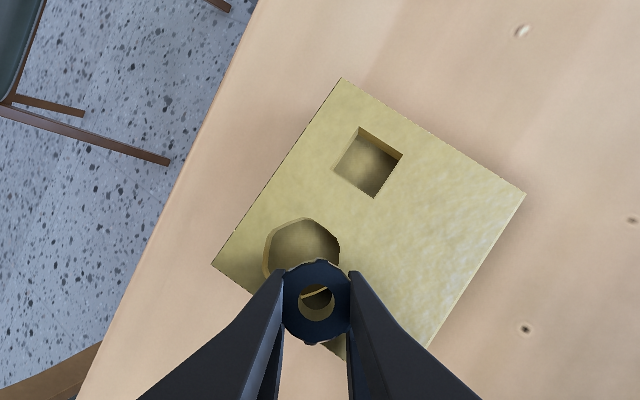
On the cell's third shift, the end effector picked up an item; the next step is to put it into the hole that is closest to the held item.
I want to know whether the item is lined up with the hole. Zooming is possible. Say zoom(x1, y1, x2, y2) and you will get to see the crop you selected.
zoom(180, 160, 410, 390)
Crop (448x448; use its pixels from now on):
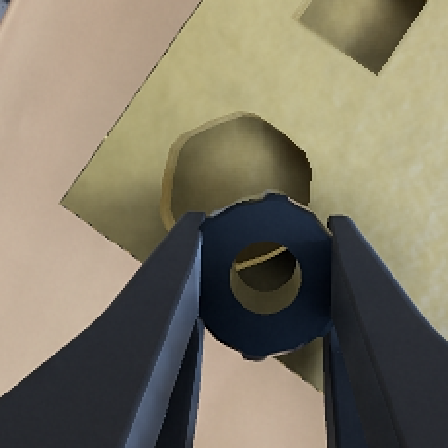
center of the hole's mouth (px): (235, 190)
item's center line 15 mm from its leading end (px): (265, 276)
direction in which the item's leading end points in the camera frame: [-0.01, 0.08, 1.00]
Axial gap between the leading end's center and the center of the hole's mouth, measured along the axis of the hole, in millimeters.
Can't tell exactly when looking along the axis: about 0 to 7 mm. A side view would help.
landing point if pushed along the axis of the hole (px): (266, 258)
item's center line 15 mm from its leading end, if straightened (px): (258, 272)
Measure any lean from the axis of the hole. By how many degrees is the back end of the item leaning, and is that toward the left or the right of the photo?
4°, toward the right.
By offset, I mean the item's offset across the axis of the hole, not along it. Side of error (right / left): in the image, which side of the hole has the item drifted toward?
Right
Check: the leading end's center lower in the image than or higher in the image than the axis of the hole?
lower
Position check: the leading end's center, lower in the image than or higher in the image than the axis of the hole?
lower
